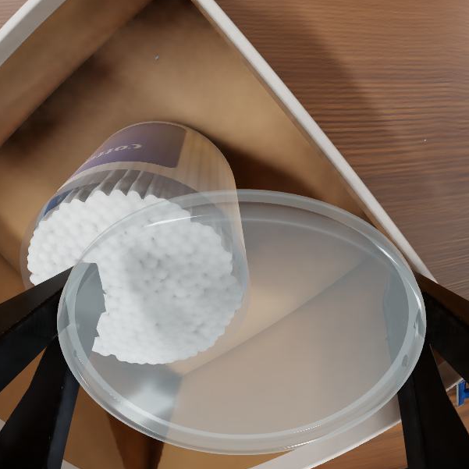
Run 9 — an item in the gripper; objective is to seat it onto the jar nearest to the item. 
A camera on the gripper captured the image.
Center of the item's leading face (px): (241, 350)
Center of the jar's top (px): (130, 291)
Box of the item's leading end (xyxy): [65, 189, 418, 438]
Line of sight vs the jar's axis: 39°
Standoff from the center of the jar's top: 36.7 mm
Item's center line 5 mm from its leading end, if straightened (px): (242, 366)
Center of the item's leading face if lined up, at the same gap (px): (105, 376)
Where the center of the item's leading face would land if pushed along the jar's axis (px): (233, 264)
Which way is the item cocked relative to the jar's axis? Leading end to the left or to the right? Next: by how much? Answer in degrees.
Right, 4°
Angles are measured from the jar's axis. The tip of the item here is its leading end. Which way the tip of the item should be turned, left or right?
It should be turned to the left.
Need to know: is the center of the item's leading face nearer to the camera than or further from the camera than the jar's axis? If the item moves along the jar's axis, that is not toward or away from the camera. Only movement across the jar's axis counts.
Nearer
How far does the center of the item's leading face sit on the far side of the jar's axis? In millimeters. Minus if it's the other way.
-15.8
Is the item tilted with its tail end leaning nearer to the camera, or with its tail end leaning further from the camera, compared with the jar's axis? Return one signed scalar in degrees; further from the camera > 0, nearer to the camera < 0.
2
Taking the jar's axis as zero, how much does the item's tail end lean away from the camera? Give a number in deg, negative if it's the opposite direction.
2
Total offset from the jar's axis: 34.1 mm
